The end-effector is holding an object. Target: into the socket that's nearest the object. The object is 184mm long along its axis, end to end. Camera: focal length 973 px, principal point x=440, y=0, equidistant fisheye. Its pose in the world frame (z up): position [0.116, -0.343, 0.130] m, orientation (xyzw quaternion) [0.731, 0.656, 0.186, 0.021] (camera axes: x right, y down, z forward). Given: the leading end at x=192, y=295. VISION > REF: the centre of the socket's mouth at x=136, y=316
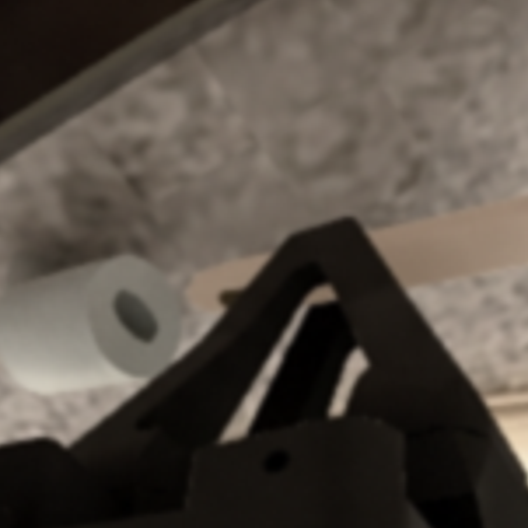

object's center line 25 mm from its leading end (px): x=296, y=277
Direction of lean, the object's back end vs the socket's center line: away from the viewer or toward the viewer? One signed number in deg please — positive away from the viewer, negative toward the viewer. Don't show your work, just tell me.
10
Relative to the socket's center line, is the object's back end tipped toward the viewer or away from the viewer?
away
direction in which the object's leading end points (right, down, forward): [-0.92, 0.28, 0.28]
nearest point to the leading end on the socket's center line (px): x=195, y=302
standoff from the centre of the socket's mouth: 19.1 mm
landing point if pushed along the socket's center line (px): x=132, y=309
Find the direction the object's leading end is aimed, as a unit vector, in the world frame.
[0.28, -0.87, -0.41]
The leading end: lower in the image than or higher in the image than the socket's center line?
higher
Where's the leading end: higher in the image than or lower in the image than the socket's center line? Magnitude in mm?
1.6 mm higher
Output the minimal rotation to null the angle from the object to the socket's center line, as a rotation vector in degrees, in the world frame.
[7, -1, 8]
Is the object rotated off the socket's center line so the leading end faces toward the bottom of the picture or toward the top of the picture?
up
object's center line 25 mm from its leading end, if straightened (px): x=282, y=272
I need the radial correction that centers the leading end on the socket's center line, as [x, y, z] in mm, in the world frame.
[1.5, 0.4, 0.5]
